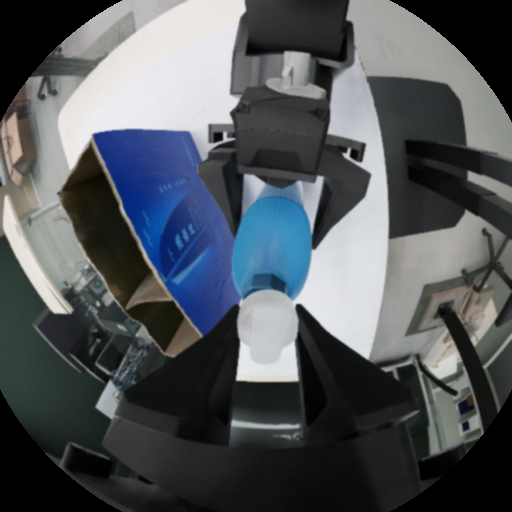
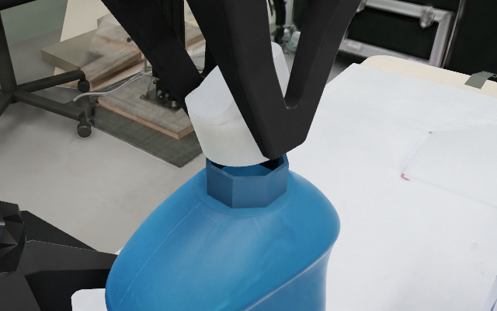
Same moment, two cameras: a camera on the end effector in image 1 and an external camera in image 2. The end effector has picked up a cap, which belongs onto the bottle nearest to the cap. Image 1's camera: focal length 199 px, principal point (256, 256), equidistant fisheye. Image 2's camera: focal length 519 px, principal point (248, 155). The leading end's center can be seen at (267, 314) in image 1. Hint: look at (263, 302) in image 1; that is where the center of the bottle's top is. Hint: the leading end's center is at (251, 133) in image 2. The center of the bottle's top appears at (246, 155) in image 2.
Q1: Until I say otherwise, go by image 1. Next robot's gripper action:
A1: Tilt the cap's tail end 5° to the left and 15° further from the camera, pivoting on its leading end. Move the cap 3.0 mm to the left and 3.6 mm nearer to the camera. Then push it straight on.
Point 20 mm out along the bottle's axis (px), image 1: (258, 330)
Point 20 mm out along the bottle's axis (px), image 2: (248, 96)
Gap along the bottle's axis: 4.9 mm
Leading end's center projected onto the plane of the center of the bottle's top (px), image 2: (250, 147)
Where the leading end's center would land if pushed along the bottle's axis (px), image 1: (268, 307)
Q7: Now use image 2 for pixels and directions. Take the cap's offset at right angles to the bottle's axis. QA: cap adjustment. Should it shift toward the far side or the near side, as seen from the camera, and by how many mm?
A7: Near side, 4.6 mm
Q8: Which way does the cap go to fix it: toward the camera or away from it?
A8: Toward the camera, 4.6 mm.
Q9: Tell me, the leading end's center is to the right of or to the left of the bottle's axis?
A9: Right
